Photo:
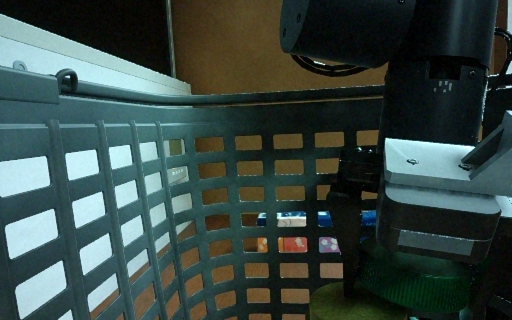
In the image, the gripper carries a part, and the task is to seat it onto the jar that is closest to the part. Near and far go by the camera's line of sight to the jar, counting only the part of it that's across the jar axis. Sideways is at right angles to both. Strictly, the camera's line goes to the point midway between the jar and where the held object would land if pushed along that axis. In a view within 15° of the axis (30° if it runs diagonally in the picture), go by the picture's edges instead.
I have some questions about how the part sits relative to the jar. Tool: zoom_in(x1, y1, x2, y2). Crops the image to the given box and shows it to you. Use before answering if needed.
zoom_in(202, 10, 512, 320)
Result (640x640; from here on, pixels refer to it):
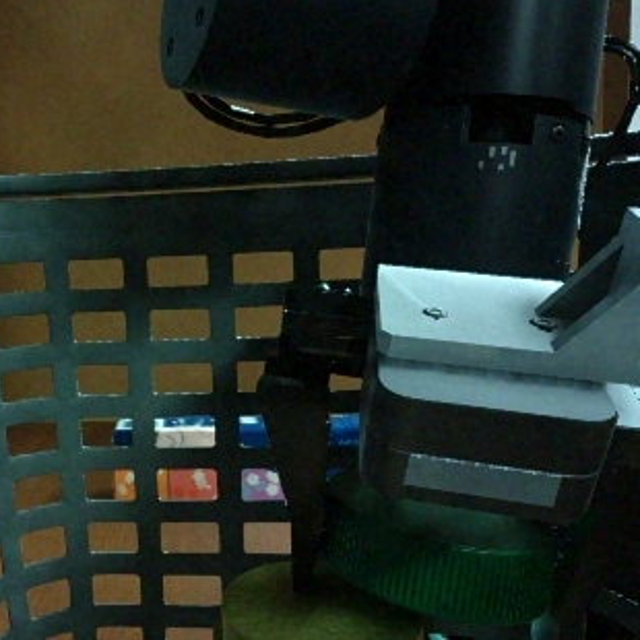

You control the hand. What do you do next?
Tilt the part's rear end 8° to the left, pivoting on its leading end. Shift the part 31.2 mm to the left and 16.1 mm toward the viewer. Then slide it straight on.
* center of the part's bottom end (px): (425, 565)
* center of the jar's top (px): (318, 603)
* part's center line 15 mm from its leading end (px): (432, 519)
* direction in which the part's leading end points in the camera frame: [-0.09, 0.99, 0.12]
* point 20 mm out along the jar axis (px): (316, 540)
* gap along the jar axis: 8.4 mm
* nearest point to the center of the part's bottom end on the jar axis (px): (317, 577)
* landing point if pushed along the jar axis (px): (425, 590)
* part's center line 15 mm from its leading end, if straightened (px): (424, 518)
